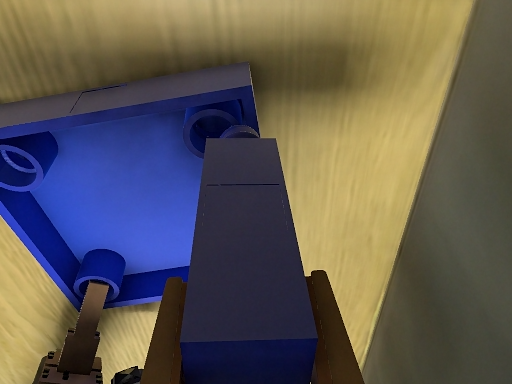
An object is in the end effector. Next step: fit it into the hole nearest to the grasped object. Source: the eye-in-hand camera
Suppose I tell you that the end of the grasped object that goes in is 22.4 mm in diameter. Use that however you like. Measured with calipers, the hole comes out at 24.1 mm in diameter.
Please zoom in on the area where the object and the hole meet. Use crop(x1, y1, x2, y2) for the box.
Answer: crop(120, 40, 340, 260)
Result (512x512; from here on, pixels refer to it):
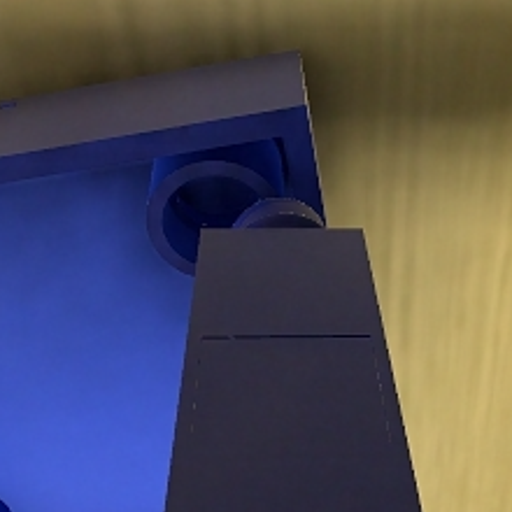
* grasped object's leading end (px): [279, 239]
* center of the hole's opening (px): [216, 223]
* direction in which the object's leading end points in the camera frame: [-0.05, -0.55, 0.83]
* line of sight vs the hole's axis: 32°
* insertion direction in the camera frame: [-0.06, -0.64, 0.76]

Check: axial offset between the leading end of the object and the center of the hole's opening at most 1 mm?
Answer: no
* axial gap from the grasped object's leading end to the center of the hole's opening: 13 mm
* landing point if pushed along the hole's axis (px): [277, 207]

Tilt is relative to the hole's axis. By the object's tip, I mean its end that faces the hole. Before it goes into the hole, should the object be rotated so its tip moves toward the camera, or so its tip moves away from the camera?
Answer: It should be rotated so its tip moves toward the camera.

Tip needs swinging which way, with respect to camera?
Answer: Toward the camera.

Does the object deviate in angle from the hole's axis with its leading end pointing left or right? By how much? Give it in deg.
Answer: 1° right

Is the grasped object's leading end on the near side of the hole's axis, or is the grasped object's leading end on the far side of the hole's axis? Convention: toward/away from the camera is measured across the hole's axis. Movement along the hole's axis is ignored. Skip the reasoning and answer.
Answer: near side

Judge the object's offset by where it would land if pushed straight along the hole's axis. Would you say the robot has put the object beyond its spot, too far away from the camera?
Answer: No
